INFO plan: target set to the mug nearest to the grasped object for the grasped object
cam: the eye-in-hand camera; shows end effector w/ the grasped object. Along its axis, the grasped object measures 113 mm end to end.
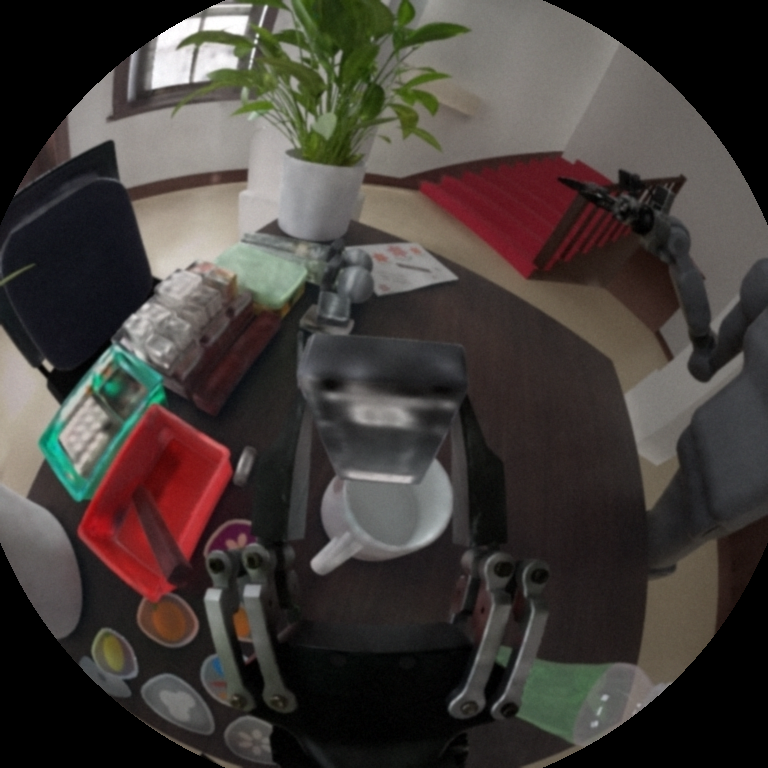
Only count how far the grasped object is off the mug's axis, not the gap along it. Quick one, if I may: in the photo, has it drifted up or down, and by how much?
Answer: Up, 10.5 mm
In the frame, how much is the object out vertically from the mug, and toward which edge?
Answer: 10.5 mm, toward the top edge
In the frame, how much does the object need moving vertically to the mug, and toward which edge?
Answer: 10.5 mm, toward the bottom edge
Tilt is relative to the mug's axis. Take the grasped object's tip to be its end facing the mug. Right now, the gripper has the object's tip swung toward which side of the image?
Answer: Right
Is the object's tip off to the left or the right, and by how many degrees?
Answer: The right, 16°
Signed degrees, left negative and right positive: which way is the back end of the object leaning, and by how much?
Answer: -16°
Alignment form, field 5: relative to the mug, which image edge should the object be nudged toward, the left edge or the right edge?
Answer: Right edge
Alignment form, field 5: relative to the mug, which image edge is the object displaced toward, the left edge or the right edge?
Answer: Left edge
